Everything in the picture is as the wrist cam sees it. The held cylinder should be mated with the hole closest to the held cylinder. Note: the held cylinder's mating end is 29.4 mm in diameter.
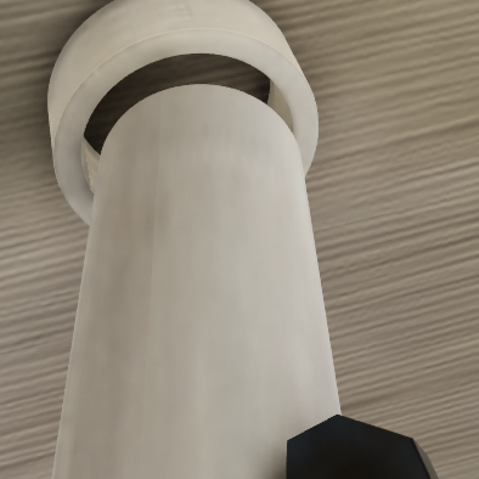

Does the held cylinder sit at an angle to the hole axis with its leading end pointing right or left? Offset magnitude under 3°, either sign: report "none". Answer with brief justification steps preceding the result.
Leading end at (200, 168)
50 mm back along its center line: (202, 447)
If it were straight, that would be at (287, 453)
The difference has a component of 80.1 px left
At about 9.7 px/mm, that's 80.1 / 9.7 = 8.3 mm
Its back end leans asin(8.3 / 50) = 10° that way, so its leading end points right
Final answer: right

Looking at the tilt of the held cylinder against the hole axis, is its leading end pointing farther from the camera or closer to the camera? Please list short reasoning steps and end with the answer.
If it were straight, the held cylinder would be seen about 38° from end-on
It's seen about 34° from end-on
Its back end leans 38 - 34 = 4° closer to the camera, so its leading end points farther from the camera
Final answer: farther

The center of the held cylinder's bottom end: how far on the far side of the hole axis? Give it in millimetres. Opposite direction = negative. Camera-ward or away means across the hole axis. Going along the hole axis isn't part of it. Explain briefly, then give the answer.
Leading end at (200, 168), hole at (189, 148)
Gap along the axis ≈ 7.4 mm
Pushed straight in, it lands at (191, 139)
Its miss has a component of 7.4 px closer to the camera
Scale that way ≈ 5.32 px/mm
Offset = 7.4 / 5.32 = 1.4 mm
Final answer: -1.4

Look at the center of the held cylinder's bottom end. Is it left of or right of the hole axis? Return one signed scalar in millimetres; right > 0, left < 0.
0.7
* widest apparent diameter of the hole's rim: 216 px
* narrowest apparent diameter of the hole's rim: 174 px
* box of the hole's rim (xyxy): [81, 54, 293, 233]
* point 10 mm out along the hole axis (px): (201, 188)
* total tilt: 11°
